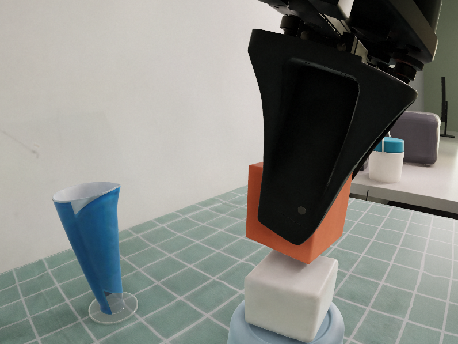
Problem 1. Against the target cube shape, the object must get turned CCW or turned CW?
CCW
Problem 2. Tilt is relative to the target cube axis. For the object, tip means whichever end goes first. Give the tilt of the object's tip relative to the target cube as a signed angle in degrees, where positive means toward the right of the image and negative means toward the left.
-4°
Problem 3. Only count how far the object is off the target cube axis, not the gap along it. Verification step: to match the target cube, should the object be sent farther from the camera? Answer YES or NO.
NO
